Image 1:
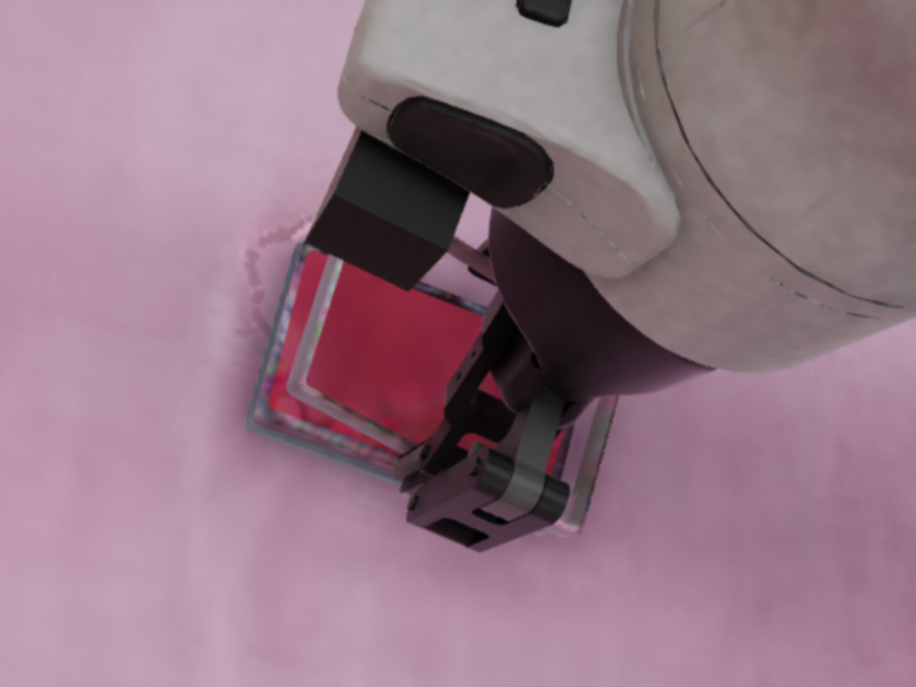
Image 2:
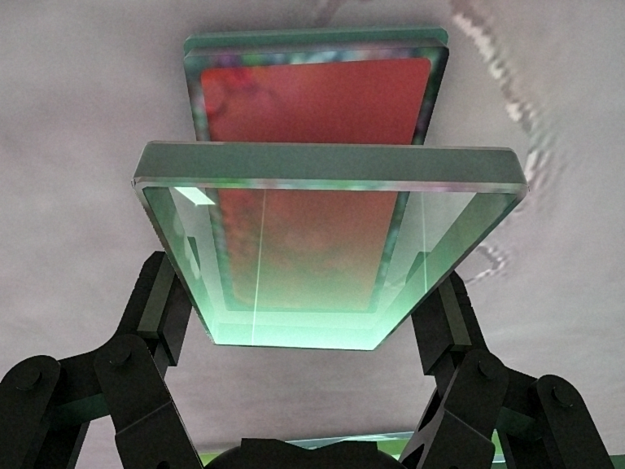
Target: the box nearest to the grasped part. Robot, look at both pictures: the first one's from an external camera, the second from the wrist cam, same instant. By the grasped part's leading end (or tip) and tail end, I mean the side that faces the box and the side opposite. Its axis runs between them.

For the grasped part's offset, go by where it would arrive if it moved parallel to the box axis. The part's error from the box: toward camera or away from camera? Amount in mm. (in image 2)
Away from camera, 6 mm.
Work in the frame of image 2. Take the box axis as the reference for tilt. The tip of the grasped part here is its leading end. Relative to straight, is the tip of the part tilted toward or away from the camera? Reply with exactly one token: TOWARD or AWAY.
TOWARD
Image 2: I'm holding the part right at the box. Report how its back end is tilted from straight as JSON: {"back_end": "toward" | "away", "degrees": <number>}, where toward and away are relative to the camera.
{"back_end": "away", "degrees": 16}
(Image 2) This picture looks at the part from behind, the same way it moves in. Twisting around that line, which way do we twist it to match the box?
Counterclockwise.
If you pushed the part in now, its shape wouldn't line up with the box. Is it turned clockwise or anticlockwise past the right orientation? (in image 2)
It's turned clockwise past it.
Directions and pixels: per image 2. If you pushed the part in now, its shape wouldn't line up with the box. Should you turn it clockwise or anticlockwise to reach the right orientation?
Turn it anticlockwise.
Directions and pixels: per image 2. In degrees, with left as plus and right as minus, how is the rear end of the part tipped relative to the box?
+2°
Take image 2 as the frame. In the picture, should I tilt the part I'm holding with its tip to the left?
Yes
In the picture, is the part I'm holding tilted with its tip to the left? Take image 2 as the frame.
No
